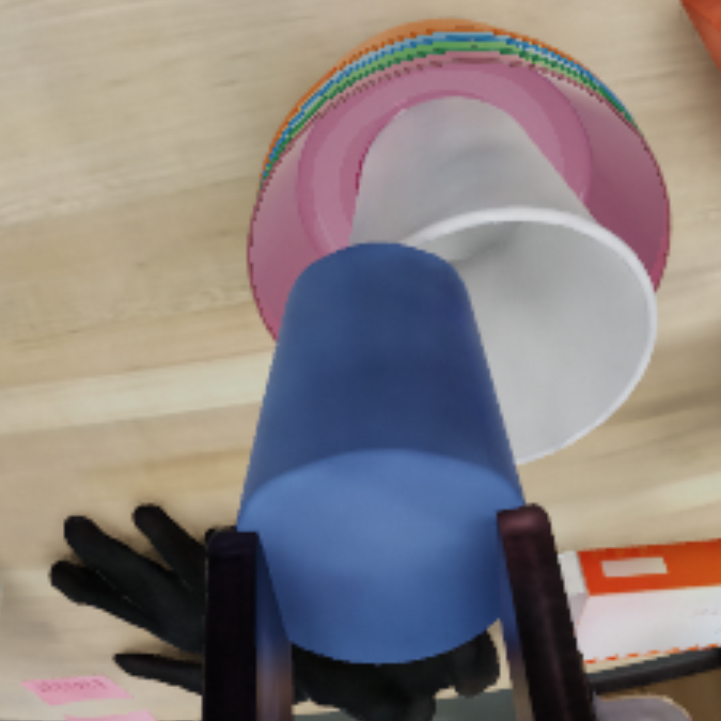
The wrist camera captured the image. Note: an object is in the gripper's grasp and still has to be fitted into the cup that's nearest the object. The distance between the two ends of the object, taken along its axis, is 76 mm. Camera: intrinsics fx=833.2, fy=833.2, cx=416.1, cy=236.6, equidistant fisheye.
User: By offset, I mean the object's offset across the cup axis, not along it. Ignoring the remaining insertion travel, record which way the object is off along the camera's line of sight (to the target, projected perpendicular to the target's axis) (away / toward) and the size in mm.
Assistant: Toward, 21 mm

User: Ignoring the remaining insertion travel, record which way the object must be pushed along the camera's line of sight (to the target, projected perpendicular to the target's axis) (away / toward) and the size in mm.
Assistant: Away, 21 mm

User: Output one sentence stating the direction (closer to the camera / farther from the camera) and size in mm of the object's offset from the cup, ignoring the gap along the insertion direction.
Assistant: The object is 21 mm closer to the camera.

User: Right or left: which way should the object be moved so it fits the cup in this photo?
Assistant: right

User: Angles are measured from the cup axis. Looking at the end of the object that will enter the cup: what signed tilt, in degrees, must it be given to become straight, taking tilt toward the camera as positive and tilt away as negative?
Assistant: 13°

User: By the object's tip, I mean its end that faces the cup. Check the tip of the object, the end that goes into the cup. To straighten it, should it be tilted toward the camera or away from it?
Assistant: Toward the camera
